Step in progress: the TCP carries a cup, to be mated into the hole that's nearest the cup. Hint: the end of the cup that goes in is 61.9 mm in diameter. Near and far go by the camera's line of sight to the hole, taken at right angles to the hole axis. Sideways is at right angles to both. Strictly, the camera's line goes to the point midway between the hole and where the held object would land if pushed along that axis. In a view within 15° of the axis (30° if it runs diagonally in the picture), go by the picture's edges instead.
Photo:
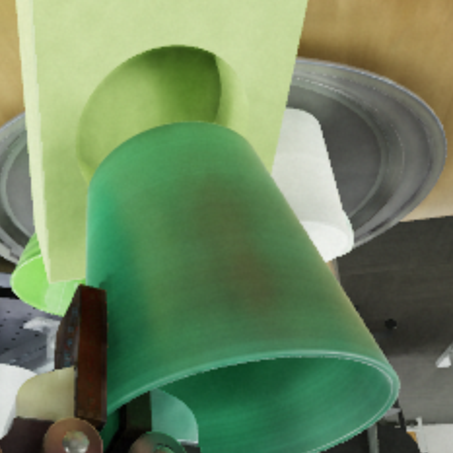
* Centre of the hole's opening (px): (163,136)
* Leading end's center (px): (171,186)
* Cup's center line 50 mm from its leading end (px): (206,315)
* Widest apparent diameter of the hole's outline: 185 px
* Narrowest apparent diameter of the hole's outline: 153 px
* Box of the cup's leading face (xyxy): [87, 117, 256, 241]
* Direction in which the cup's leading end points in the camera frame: [-0.11, -0.80, 0.59]
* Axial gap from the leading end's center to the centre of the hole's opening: 22.8 mm
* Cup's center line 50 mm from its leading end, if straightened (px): (231,283)
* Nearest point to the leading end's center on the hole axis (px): (185,168)
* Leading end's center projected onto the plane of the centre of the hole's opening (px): (151,154)
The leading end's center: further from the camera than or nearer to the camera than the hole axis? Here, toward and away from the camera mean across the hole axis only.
Further
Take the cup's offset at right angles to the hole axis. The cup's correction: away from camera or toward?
Toward the camera.
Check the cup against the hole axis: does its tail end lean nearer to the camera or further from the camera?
Further
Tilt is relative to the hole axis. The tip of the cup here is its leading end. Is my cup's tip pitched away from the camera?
No.
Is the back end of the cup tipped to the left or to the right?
left
